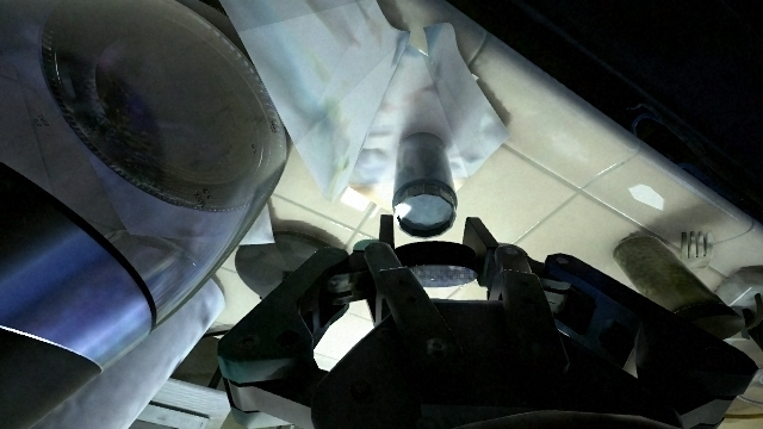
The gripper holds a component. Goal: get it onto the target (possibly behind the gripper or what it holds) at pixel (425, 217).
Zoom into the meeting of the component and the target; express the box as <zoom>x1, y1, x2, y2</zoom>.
<zoom>330, 140, 530, 340</zoom>
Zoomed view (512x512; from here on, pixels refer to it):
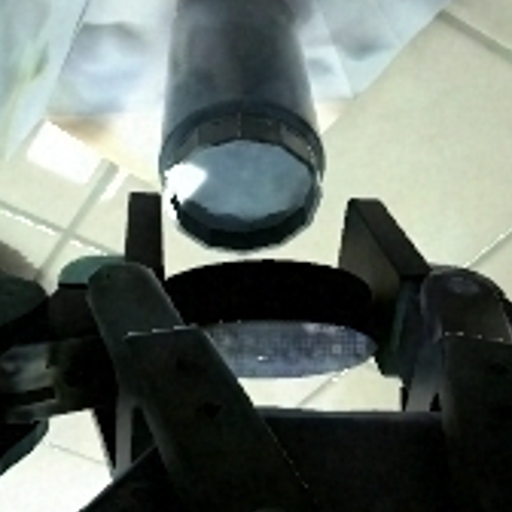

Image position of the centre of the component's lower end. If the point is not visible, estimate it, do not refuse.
(259, 297)

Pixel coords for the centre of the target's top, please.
(242, 198)

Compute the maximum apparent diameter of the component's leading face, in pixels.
219 px

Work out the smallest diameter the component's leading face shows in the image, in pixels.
68 px

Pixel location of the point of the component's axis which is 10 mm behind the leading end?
(261, 345)

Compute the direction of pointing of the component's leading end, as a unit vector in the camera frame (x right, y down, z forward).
[0.03, -0.90, 0.44]

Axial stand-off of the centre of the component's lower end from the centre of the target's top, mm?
35.0 mm

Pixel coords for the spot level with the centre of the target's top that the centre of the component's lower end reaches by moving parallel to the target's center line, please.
(251, 190)

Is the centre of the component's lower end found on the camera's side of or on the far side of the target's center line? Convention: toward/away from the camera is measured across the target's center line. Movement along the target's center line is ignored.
Camera's side

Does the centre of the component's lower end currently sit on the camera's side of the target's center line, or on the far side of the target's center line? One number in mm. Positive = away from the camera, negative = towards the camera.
-2.6

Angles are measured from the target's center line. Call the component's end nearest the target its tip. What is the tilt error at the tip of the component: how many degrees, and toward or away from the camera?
24° toward the camera

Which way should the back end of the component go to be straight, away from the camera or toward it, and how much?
Toward the camera, 24 degrees.
